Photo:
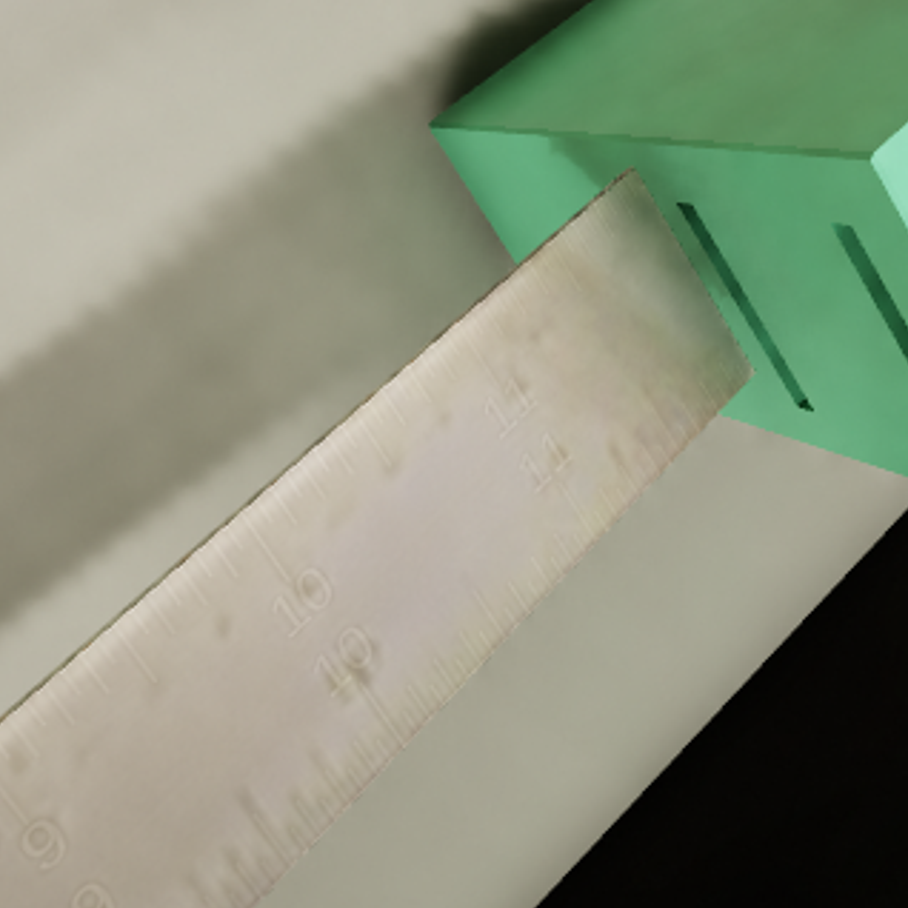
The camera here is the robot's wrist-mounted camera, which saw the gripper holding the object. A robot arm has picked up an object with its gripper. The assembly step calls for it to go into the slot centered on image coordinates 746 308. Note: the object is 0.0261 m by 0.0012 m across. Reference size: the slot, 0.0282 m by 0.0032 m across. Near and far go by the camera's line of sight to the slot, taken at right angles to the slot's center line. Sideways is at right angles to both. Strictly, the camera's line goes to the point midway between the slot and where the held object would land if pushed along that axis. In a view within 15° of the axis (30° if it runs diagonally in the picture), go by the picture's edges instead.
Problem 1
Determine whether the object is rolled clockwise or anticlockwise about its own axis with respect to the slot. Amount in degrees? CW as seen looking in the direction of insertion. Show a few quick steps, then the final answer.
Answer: Across its leading end, its midline runs from [631, 166] to [753, 372]
Matched to the slot, that would run from [635, 165] to [749, 372]
So it's rolled about 2° anticlockwise
Answer: Anticlockwise, 2 deg
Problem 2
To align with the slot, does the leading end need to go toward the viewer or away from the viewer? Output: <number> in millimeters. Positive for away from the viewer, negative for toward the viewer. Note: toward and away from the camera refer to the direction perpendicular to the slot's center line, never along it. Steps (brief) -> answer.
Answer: Leading end at [693, 271], slot at [746, 308]
Gap along the axis ≈ 4.4 mm
Pushed straight in, it lands at [723, 245]
Its miss has a component of 24.8 px toward the viewer
Scale that way ≈ 3.65 px/mm
Offset = 24.8 / 3.65 = 6.8 mm
Answer: +6.8
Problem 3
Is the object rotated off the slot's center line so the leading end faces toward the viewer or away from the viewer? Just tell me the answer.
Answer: Away
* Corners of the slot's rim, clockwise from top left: [675, 202], [692, 204], [815, 412], [797, 407]
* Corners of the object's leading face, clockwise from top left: [628, 166], [635, 165], [757, 372], [749, 372]
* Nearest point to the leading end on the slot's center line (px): [717, 335]
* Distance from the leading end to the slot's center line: 9.5 mm
